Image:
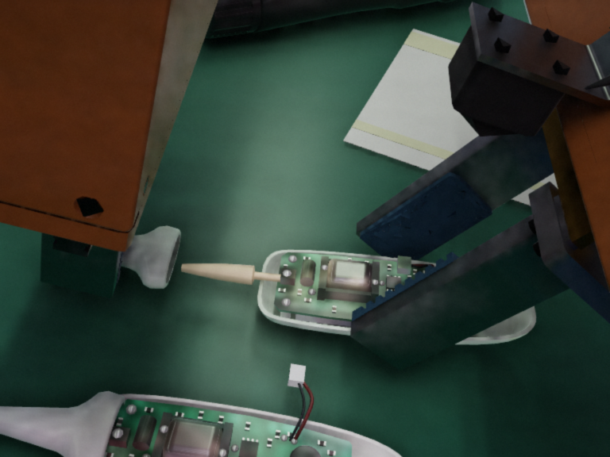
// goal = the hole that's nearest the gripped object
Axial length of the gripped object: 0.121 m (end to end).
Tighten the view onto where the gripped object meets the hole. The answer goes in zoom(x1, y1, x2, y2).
zoom(130, 220, 250, 340)
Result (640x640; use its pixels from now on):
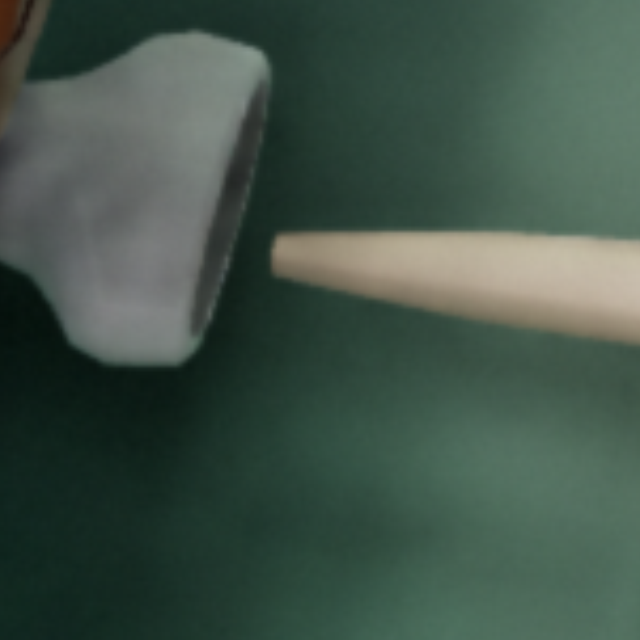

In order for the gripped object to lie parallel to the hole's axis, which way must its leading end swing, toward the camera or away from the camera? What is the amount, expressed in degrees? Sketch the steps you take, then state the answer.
If it were straight, the gripped object would be seen about 83° from end-on
It's seen about 79° from end-on
Its rear end leans 83 - 79 = 4° toward the camera, so its leading end points away from the camera
=> toward, 4°

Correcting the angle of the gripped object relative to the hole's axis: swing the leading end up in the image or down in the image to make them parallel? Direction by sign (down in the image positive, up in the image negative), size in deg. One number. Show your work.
Leading end at [276, 254]
20 mm back along its center line: [585, 287]
If it were straight, that would be at [584, 304]
The difference has a component of 17.2 px up in the image
At about 15.55 px/mm, that's 17.2 / 15.55 = 1.1 mm
Its rear end leans asin(1.1 / 20) = 3° that way, so its leading end points down in the image
=> -3
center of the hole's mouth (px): [228, 205]
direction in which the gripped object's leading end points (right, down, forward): [-0.99, -0.10, 0.03]
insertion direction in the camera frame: [-0.99, -0.16, -0.03]
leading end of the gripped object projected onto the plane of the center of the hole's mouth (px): [208, 243]
